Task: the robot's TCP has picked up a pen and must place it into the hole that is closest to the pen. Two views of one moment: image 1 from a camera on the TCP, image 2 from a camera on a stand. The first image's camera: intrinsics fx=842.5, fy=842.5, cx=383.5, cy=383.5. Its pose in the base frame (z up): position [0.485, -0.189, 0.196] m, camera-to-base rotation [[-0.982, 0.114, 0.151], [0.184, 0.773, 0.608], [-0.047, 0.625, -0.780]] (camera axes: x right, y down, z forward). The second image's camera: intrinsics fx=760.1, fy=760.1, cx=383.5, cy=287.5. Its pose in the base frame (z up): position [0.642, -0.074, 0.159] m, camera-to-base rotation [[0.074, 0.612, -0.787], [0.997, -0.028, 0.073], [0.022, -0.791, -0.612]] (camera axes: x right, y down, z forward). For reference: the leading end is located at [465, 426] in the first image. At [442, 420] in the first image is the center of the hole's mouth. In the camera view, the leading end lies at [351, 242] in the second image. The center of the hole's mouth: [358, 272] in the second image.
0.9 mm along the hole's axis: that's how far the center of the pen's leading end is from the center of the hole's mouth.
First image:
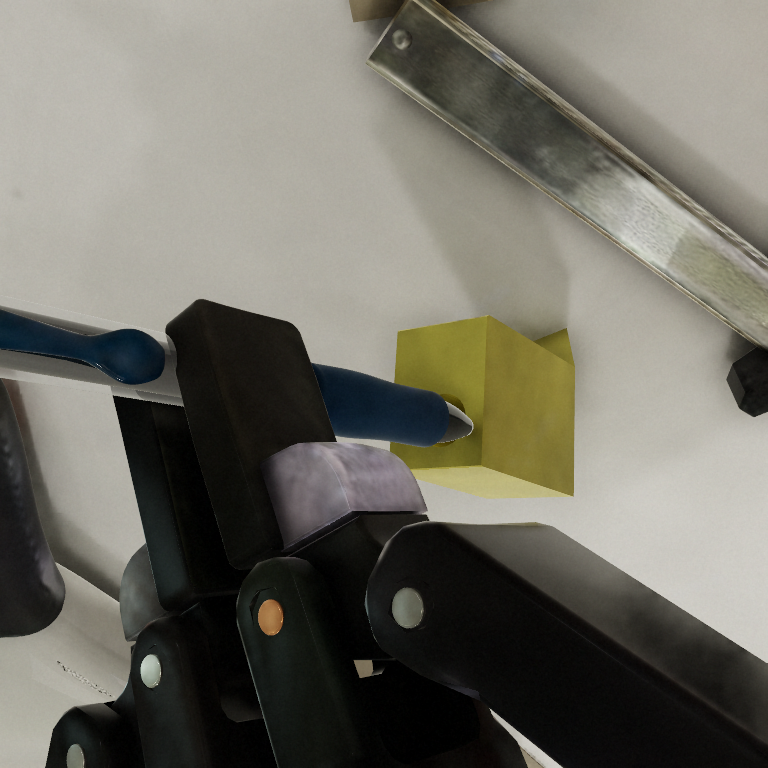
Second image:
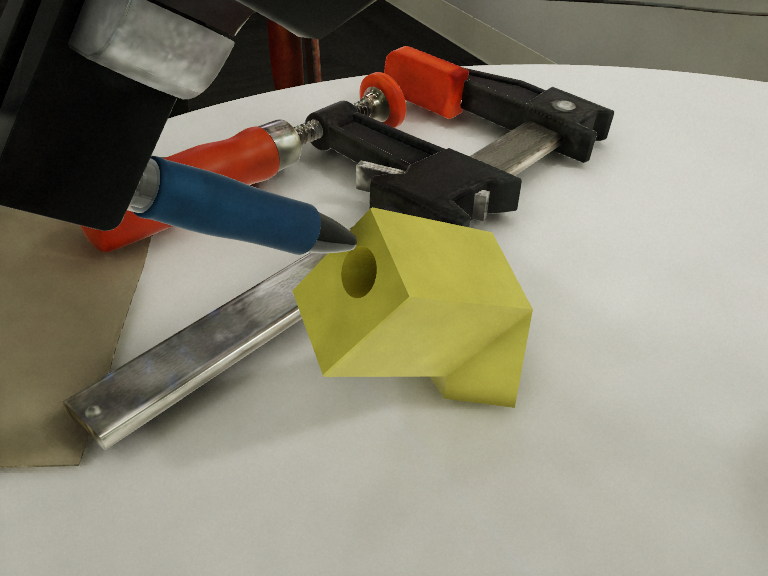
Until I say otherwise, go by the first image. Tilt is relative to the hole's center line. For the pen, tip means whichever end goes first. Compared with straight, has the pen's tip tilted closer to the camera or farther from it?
Farther from the camera.
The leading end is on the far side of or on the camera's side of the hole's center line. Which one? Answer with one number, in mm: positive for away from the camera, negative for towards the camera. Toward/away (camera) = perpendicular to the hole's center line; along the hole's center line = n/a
-7
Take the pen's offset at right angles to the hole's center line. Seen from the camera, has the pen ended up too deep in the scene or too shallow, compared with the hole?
Too shallow
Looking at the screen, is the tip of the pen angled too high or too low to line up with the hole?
Too high
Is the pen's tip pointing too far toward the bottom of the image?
No
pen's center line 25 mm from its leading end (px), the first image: [398, 413]
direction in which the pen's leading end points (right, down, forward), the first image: [0.59, 0.14, 0.79]
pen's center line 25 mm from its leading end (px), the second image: [269, 219]
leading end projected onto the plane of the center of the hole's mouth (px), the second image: [354, 243]
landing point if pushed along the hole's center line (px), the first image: [468, 427]
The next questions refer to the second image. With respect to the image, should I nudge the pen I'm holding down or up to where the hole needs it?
down
